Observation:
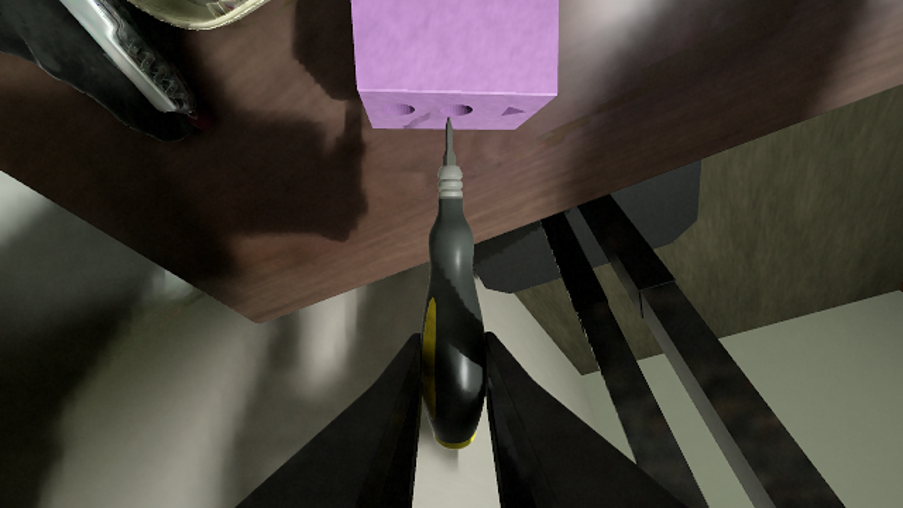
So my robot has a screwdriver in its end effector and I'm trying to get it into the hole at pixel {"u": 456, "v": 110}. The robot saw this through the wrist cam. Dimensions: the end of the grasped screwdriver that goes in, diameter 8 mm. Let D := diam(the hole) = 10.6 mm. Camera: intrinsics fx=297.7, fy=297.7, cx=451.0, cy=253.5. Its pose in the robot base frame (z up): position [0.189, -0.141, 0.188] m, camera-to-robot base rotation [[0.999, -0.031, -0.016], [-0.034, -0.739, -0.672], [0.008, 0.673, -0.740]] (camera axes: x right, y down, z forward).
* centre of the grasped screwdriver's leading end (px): (448, 116)
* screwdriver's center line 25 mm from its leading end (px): (450, 199)
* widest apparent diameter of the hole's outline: 32 px
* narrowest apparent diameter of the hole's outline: 11 px
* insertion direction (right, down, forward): [-0.03, -0.99, -0.13]
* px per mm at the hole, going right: 3.0
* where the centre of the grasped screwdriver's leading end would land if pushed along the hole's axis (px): (448, 102)

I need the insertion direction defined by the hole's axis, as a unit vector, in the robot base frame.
[0.00, 0.82, -0.57]

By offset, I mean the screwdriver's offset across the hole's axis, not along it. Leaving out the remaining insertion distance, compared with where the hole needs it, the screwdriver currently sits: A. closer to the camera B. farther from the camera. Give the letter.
A

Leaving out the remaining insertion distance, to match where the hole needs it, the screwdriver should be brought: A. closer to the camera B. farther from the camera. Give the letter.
B

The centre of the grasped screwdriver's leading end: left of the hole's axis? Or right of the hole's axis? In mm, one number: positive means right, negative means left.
-2.6

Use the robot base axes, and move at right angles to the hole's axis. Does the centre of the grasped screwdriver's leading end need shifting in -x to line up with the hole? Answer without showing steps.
no
